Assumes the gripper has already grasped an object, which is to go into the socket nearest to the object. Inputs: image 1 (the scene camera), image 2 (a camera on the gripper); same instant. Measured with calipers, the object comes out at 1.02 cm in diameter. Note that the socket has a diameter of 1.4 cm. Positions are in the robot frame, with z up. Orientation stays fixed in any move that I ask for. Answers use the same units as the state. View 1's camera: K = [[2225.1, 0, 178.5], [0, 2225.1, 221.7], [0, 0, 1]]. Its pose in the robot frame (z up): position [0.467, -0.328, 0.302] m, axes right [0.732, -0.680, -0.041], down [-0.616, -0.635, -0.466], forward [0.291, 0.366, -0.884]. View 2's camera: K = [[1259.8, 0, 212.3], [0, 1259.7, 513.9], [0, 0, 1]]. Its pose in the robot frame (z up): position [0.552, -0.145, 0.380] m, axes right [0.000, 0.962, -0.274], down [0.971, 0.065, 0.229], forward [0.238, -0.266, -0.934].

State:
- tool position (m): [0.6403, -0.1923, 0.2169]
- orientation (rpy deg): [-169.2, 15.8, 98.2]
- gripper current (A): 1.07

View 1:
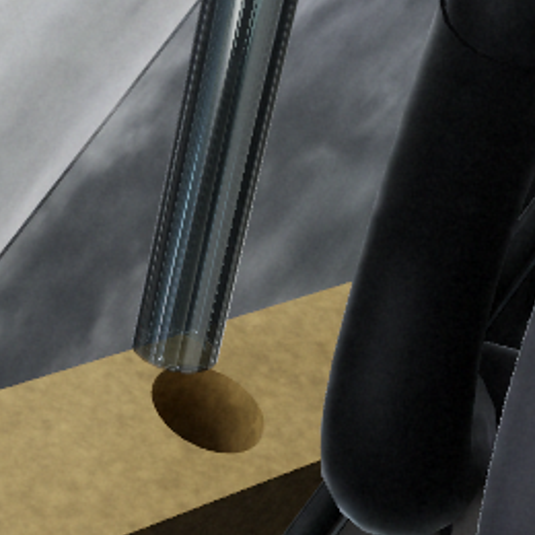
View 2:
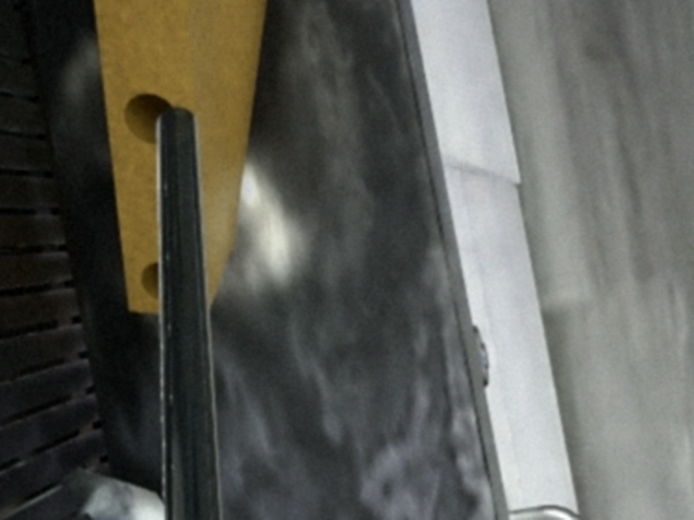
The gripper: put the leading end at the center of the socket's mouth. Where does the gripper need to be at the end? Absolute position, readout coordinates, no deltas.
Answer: [0.6386, -0.1997, 0.2150]
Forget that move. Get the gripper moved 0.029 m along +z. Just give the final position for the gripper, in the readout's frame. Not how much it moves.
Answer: [0.6403, -0.1923, 0.2459]
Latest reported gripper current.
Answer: 1.07 A
